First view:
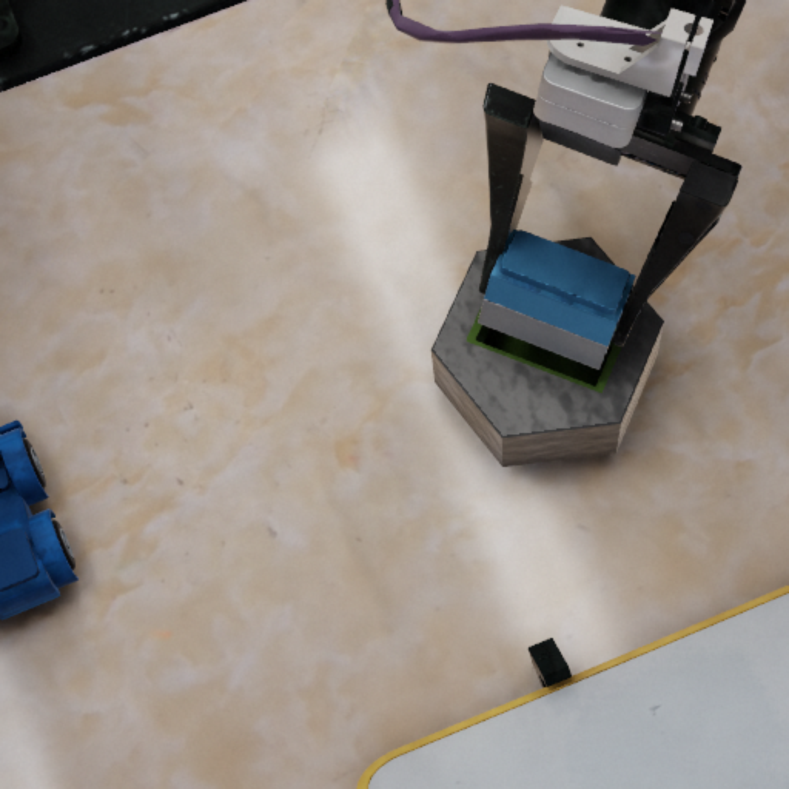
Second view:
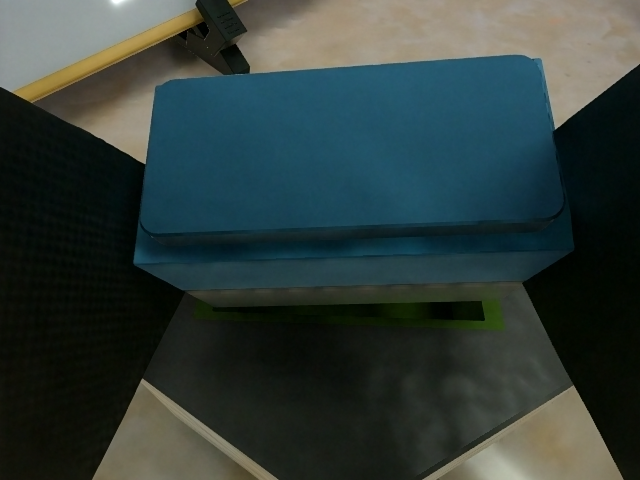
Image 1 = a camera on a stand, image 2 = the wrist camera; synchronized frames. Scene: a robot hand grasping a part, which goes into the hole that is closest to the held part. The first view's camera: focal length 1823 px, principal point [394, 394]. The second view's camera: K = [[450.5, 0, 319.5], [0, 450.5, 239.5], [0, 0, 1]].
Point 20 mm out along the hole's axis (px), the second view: [350, 208]
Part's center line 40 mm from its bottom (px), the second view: [342, 152]
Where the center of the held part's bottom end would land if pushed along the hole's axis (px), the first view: [547, 332]
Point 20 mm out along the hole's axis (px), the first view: [548, 319]
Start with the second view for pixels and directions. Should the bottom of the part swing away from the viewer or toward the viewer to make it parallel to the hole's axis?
Toward
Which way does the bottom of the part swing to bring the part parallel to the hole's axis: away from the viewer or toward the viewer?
Toward
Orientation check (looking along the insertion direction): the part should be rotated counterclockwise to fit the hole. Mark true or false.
False
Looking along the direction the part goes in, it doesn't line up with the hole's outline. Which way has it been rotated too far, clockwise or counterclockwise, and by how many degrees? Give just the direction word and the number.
counterclockwise 2
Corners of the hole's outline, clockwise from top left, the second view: [233, 207], [465, 212], [485, 321], [211, 311]
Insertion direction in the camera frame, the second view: [0.02, 0.59, 0.81]
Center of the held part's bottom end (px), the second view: [351, 236]
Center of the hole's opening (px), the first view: [547, 335]
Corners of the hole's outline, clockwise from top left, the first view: [500, 284], [619, 330], [595, 386], [475, 340]
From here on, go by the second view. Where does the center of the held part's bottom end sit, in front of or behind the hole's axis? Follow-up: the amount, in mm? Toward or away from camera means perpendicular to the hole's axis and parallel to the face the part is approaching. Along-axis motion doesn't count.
In front, 1 mm
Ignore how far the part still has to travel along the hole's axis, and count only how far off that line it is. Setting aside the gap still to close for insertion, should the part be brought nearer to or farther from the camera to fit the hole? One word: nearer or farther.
farther
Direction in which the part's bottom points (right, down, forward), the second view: [0.10, 0.31, 0.95]
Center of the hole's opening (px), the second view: [347, 258]
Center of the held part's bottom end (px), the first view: [548, 323]
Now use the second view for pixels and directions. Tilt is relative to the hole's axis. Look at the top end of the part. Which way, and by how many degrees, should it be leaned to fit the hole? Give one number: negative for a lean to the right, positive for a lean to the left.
-3°
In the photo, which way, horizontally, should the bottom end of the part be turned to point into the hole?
Left
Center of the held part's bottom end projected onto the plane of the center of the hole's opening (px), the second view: [349, 263]
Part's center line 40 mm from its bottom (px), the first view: [564, 272]
